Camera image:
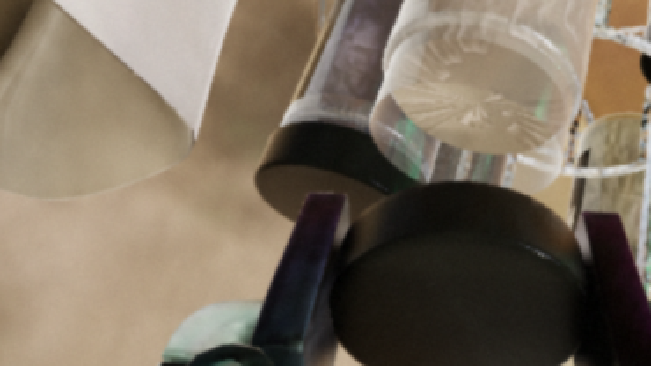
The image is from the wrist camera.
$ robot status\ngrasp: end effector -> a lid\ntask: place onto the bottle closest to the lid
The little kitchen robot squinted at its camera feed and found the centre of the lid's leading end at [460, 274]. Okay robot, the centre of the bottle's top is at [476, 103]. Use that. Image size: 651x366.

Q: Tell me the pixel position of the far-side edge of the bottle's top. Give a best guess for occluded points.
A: [466, 151]
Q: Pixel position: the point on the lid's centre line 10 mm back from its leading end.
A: [459, 317]
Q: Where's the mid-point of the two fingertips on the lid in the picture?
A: [462, 239]
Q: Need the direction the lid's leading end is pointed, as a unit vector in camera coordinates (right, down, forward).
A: [0.02, -0.70, 0.72]
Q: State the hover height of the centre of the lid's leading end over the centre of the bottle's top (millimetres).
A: 37.4 mm
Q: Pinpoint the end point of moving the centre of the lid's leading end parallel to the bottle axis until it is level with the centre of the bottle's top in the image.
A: [498, 115]
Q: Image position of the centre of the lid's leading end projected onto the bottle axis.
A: [434, 263]
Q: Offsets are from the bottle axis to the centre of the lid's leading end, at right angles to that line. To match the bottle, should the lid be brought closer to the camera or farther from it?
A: Closer
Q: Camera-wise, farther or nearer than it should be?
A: Farther
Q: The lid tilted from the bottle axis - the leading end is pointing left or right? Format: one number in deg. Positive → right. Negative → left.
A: -8
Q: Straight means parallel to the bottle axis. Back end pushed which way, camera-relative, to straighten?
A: Away from the camera.
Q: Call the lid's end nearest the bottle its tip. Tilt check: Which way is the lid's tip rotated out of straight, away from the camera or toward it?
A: The tip is rotated 22° away from the camera.
